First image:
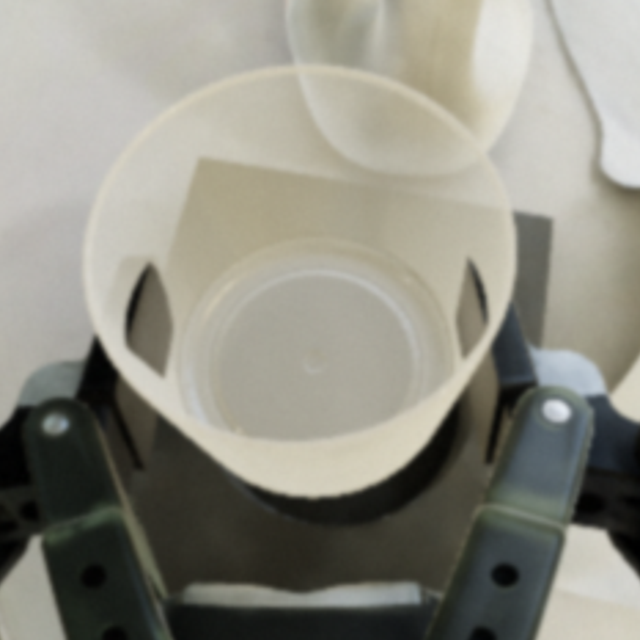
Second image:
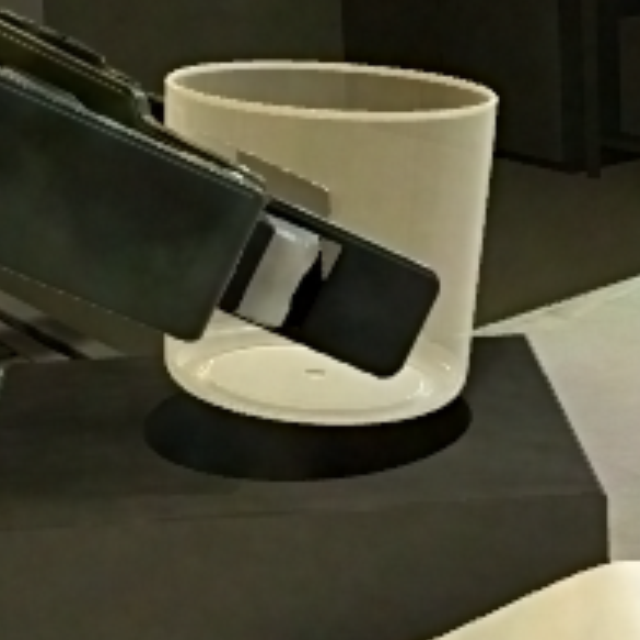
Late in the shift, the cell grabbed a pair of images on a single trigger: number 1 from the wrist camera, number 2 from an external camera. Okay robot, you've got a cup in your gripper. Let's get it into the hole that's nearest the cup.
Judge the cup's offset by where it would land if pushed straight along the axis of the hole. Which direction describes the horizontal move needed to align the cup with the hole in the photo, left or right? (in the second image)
Left
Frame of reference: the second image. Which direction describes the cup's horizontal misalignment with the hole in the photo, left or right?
Right
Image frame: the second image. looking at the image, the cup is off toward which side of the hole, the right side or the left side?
the right side
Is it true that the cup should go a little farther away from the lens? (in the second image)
No
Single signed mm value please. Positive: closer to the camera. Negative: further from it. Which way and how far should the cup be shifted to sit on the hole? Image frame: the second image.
4.8
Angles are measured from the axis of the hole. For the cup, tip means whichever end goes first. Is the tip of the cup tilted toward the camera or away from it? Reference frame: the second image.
toward
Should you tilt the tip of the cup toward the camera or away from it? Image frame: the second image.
away
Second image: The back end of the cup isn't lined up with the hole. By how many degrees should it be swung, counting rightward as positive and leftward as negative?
-6°
